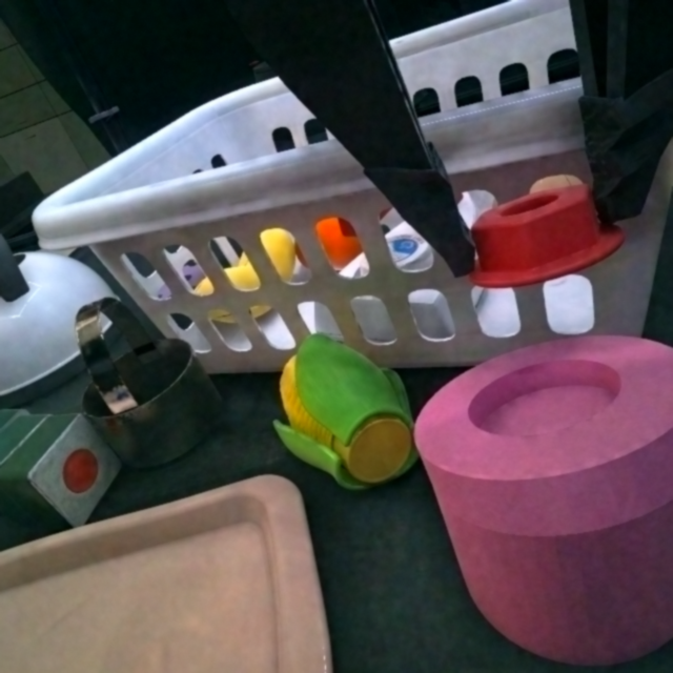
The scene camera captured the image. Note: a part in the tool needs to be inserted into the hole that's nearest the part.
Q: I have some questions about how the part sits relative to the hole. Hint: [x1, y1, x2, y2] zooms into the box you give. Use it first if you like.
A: [273, 160, 673, 560]
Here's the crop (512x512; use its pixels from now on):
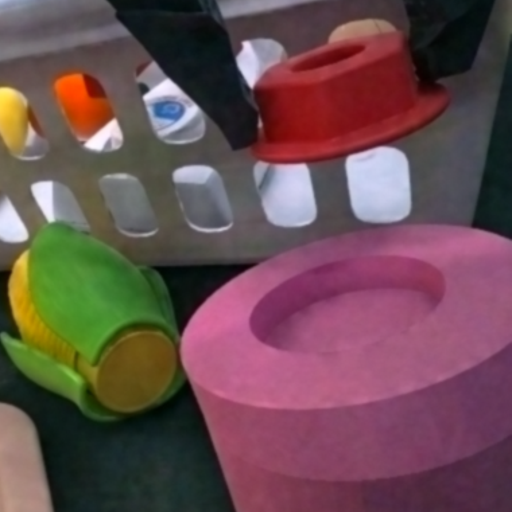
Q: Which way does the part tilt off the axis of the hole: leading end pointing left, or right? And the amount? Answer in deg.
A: left, 2°
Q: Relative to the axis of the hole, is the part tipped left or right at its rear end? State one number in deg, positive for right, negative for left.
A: 2
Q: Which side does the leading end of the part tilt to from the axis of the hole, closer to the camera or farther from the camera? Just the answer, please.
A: farther
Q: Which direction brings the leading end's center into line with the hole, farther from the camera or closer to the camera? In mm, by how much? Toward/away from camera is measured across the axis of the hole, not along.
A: closer, 6 mm
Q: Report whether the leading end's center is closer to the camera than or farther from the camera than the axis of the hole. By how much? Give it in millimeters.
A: farther, 6 mm
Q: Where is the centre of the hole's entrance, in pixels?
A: [341, 299]
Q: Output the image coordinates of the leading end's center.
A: [344, 126]
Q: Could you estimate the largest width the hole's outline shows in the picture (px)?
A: 201 px
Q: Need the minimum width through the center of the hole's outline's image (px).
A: 88 px
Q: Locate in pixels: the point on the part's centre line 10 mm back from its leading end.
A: [330, 73]
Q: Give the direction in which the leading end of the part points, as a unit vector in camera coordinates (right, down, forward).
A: [0.36, 0.88, 0.31]
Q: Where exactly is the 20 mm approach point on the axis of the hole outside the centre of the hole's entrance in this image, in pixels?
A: [310, 204]
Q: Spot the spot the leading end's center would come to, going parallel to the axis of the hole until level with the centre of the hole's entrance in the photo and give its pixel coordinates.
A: [389, 273]
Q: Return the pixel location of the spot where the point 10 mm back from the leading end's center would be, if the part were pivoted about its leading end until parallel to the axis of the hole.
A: [328, 73]
